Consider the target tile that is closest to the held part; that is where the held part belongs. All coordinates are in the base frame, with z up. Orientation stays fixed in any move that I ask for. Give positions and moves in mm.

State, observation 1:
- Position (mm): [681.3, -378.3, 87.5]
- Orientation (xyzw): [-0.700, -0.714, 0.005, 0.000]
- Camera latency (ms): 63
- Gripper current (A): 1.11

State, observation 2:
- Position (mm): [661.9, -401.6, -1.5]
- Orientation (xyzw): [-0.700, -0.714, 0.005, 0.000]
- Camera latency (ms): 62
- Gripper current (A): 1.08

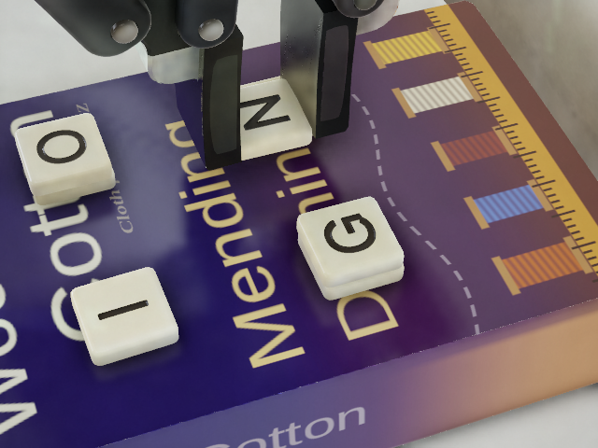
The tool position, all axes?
[661.9, -401.6, -1.5]
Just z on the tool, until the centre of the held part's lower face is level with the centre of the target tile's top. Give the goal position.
[661.9, -401.6, -8.2]
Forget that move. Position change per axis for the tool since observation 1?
[-19.4, -23.3, -89.0]
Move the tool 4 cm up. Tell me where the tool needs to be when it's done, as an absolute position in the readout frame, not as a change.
[661.9, -401.6, 38.5]
